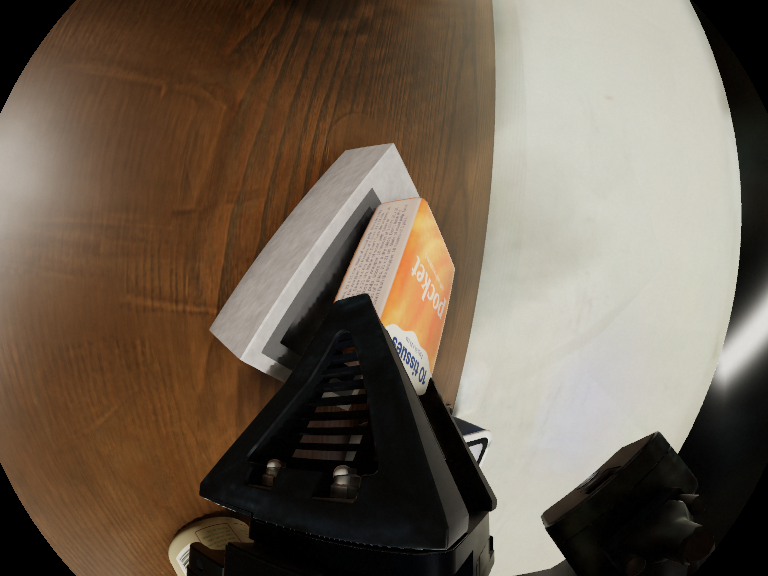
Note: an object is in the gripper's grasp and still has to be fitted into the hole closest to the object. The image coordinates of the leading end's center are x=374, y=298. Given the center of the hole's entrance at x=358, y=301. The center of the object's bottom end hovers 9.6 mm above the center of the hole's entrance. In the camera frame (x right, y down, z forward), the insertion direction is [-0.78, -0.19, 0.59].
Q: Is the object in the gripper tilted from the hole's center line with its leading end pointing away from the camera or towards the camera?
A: Towards
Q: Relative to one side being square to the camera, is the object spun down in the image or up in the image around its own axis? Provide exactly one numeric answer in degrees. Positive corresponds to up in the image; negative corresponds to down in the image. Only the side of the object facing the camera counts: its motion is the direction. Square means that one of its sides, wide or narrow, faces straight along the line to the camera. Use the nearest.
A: 30.8
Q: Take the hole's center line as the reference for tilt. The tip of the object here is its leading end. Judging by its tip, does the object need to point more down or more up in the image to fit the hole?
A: up
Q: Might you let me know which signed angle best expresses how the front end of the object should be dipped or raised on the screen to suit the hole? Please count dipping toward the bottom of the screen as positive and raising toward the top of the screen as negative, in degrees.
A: -11.5°
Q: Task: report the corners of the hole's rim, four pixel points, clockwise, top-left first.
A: x=369, y=205, x=411, y=273, x=349, y=385, x=279, y=343
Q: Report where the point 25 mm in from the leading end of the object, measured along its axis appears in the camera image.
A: x=424, y=299
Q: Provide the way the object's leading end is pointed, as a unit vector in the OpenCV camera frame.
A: [-0.86, -0.01, 0.51]
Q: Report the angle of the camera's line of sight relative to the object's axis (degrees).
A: 57.4°
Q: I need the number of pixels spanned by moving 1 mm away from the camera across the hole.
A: 1.3
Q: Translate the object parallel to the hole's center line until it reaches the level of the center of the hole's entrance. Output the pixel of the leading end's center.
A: x=359, y=293
